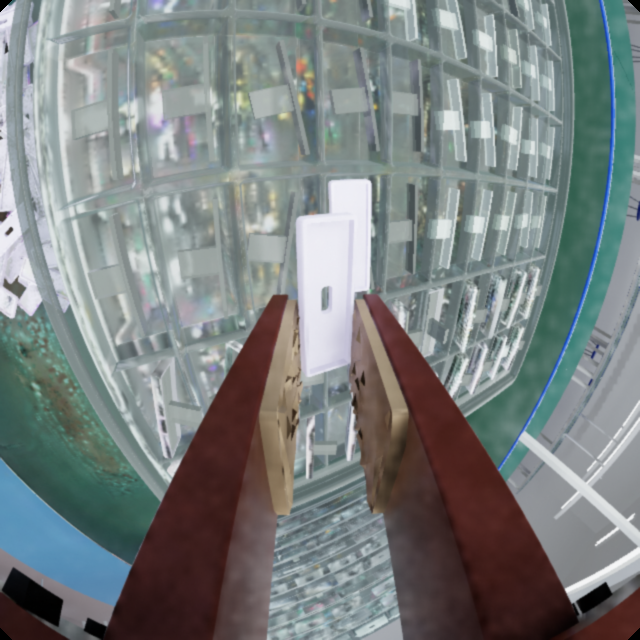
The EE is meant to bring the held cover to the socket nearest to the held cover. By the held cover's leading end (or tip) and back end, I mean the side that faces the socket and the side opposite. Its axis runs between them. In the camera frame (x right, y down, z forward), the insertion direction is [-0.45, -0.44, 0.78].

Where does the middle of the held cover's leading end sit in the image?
(323, 297)

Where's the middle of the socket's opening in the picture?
(286, 252)

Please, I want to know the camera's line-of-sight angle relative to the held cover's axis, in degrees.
37

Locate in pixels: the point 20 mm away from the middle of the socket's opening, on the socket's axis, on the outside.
(319, 276)

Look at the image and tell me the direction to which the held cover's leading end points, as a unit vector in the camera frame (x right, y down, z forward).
[-0.45, -0.44, 0.78]

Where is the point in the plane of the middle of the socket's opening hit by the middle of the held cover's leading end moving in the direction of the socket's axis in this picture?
(286, 266)

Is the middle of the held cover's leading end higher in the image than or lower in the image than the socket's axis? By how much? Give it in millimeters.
4.1 mm lower

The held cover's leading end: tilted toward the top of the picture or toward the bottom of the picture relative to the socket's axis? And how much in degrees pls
0°

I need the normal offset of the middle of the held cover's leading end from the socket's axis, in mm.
4.1

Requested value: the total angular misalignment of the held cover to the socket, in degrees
0
